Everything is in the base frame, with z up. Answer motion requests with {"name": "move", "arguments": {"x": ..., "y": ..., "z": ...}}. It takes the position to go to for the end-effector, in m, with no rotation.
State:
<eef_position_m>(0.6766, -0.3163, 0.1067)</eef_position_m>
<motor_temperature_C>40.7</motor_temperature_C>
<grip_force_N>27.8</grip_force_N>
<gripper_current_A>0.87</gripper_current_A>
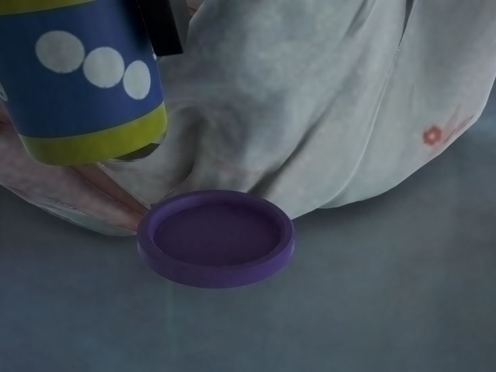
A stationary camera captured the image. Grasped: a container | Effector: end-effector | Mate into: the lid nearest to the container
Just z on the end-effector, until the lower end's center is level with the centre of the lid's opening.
{"name": "move", "arguments": {"x": 0.6766, "y": -0.3163, "z": 0.0742}}
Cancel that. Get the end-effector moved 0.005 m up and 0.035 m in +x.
{"name": "move", "arguments": {"x": 0.7116, "y": -0.3163, "z": 0.1117}}
